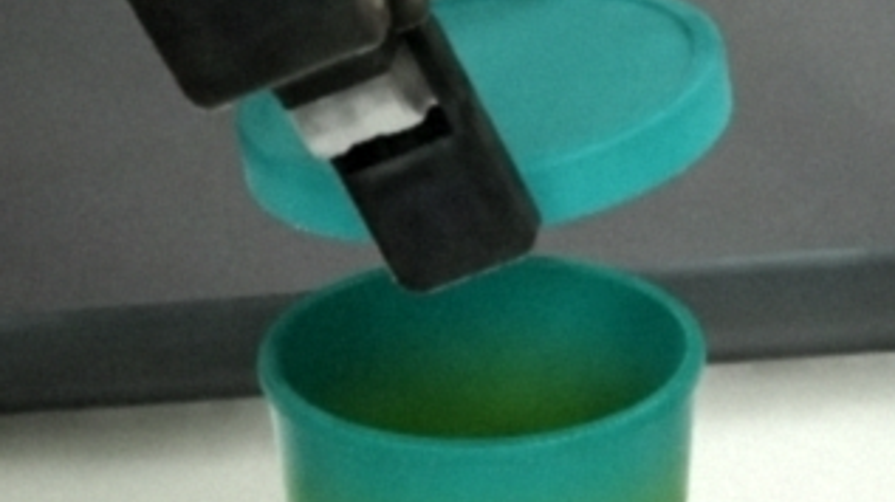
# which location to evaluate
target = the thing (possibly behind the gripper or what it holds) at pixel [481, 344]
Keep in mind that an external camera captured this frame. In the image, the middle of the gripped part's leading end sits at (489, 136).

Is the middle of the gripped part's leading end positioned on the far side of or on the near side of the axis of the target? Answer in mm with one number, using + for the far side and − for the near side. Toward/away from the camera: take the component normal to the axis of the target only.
4.1
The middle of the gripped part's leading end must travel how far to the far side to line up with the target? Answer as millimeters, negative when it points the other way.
-4.1
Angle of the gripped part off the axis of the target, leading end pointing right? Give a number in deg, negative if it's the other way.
8
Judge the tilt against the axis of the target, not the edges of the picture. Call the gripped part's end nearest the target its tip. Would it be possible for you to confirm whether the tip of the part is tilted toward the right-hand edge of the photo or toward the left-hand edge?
It is tilted toward the right-hand edge.
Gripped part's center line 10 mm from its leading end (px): (478, 74)
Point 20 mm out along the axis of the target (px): (477, 223)
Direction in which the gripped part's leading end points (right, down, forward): [0.12, 0.88, 0.46]
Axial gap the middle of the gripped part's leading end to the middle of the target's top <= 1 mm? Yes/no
No
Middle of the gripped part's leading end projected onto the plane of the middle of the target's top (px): (496, 332)
